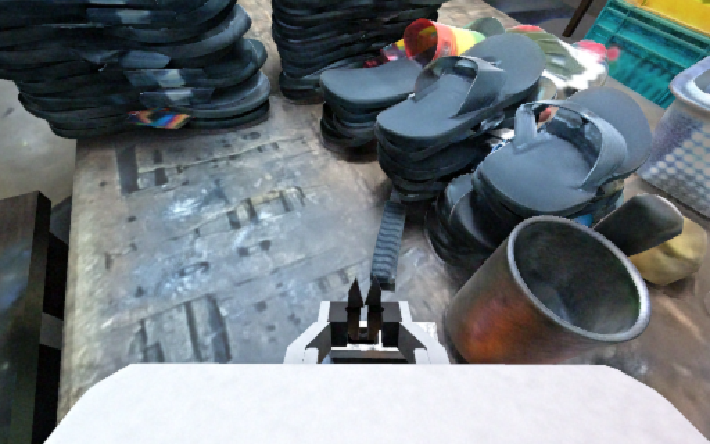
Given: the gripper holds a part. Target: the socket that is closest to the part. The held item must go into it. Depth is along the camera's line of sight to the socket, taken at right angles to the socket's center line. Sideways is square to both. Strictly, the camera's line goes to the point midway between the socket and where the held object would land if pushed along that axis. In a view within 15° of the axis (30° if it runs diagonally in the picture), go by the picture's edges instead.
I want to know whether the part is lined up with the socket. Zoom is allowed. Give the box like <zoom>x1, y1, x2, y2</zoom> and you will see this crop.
<zoom>320, 240, 460, 380</zoom>
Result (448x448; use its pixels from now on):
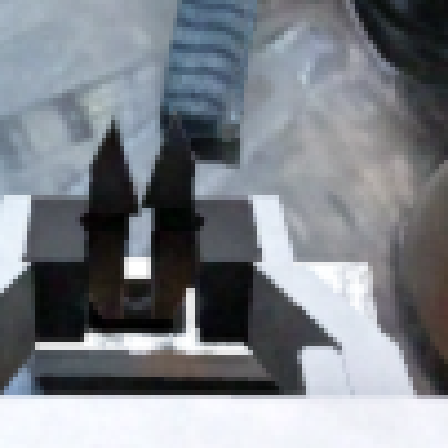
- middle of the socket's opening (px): (136, 305)
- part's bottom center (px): (136, 312)
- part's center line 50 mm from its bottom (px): (139, 244)
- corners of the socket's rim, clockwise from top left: (88, 277), (183, 280), (185, 333), (88, 331)
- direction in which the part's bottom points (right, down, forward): [0.01, 0.58, 0.82]
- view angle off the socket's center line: 15.4°

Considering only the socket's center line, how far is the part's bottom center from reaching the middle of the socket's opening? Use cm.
Unclear at this size: roughly 0 to 0.6 cm. A closer look would help.
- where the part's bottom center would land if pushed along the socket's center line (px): (134, 315)
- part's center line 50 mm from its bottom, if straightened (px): (161, 243)

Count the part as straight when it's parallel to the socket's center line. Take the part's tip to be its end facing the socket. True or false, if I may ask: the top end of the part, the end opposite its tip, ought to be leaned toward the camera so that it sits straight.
False

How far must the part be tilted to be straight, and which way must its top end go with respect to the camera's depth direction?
2.1 degrees, top end away from the camera

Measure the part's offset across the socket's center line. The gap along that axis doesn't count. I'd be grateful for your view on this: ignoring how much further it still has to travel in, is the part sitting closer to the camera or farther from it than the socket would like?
closer

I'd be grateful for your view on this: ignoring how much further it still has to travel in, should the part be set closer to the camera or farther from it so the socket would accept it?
farther

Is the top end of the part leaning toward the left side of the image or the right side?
Left side
